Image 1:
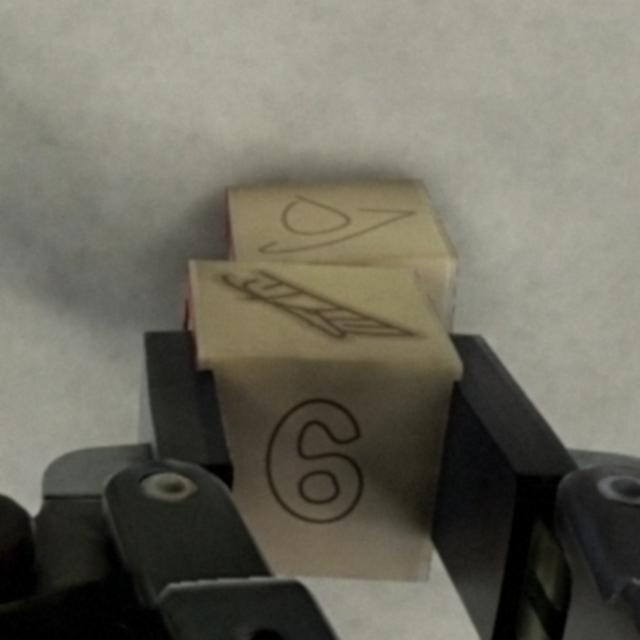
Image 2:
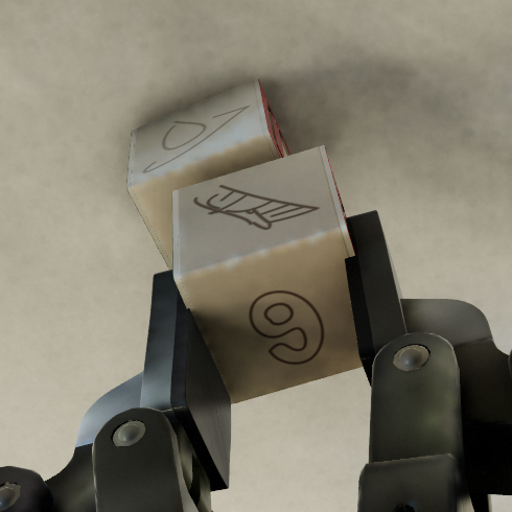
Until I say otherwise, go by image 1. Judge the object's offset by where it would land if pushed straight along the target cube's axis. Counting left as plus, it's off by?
7.2 mm
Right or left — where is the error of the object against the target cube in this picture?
Left
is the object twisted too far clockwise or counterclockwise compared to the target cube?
clockwise
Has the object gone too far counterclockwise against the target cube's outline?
No
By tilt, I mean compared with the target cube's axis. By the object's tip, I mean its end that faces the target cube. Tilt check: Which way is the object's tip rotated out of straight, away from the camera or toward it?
The tip is rotated 3° away from the camera.
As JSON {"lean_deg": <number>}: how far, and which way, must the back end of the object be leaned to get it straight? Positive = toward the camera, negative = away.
{"lean_deg": -3}
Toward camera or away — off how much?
3.9 mm toward the camera.
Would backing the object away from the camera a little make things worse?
No
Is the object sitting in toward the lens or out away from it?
in
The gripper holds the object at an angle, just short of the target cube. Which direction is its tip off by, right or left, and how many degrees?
Left, 2 degrees
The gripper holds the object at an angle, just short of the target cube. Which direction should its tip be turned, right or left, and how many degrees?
Right, 2 degrees
